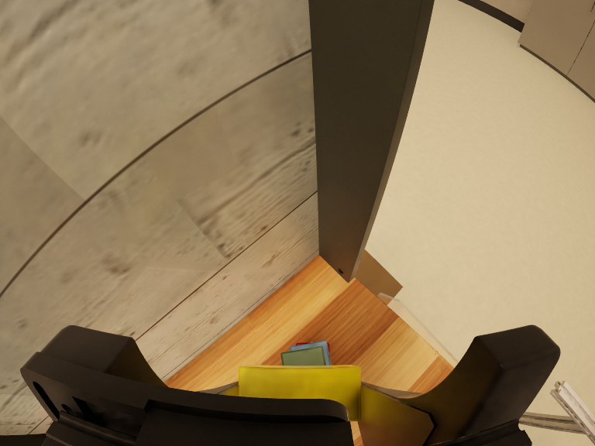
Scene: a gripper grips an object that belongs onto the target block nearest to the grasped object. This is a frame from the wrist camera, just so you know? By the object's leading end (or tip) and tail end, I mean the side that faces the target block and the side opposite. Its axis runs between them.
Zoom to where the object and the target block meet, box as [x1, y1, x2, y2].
[210, 286, 370, 446]
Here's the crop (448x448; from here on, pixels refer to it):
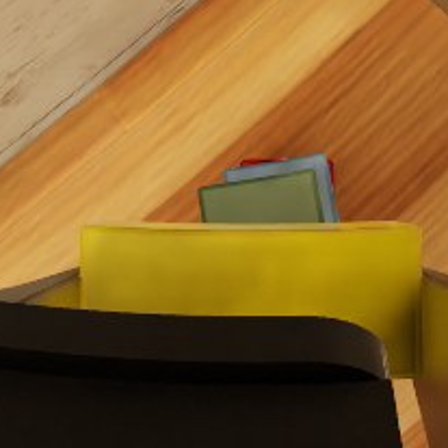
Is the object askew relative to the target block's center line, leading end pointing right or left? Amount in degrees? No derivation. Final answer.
left, 4.7°
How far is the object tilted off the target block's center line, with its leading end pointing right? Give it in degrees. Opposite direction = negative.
-4.7
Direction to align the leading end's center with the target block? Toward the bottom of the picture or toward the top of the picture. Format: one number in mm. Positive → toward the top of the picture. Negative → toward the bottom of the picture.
+11
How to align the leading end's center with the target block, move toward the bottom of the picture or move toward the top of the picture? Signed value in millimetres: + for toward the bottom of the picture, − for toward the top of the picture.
-11
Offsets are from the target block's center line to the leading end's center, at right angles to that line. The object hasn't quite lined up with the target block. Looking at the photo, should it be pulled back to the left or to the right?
It should be pulled back to the right.
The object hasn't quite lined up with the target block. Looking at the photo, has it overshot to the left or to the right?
It has overshot to the left.
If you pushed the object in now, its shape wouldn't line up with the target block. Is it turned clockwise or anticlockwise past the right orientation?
It's turned clockwise past it.
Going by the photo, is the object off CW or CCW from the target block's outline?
It's off 9.8° CW.
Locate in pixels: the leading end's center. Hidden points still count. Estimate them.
[249, 290]
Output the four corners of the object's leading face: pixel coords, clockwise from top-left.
[104, 219], [393, 219], [395, 350], [102, 350]
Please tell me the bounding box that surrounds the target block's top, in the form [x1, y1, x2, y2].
[196, 167, 335, 301]
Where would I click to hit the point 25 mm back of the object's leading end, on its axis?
[251, 307]
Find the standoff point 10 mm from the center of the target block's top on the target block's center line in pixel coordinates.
[263, 236]
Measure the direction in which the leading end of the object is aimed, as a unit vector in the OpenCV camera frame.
[-0.01, 0.43, 0.90]
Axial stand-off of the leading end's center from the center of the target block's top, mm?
Unclear when looking along the axis: probably 11 to 32 mm. A side view would help.
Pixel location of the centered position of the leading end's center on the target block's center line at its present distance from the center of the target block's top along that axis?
[258, 240]
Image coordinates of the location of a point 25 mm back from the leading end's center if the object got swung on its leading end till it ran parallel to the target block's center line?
[239, 304]
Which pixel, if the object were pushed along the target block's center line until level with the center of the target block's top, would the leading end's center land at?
[257, 279]
